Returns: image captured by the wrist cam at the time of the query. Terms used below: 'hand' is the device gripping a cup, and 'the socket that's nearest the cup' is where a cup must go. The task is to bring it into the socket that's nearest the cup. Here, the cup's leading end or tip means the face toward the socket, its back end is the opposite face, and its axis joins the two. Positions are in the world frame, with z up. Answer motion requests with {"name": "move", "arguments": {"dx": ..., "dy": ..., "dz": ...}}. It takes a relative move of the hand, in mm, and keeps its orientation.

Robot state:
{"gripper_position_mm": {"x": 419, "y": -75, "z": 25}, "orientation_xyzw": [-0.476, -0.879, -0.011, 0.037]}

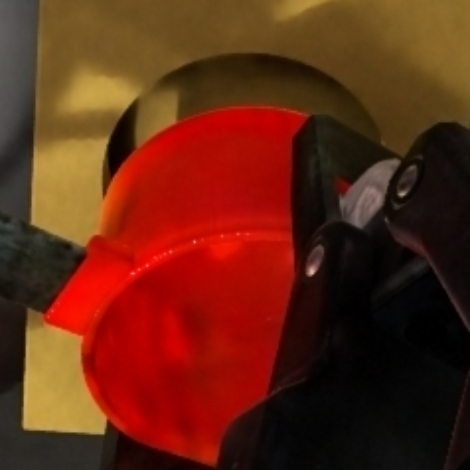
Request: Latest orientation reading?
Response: [-0.476, -0.879, -0.011, 0.037]

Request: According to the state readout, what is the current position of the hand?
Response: {"x": 419, "y": -75, "z": 25}

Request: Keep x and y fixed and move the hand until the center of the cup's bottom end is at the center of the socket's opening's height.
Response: {"name": "move", "arguments": {"dx": 0, "dy": 0, "dz": -11}}
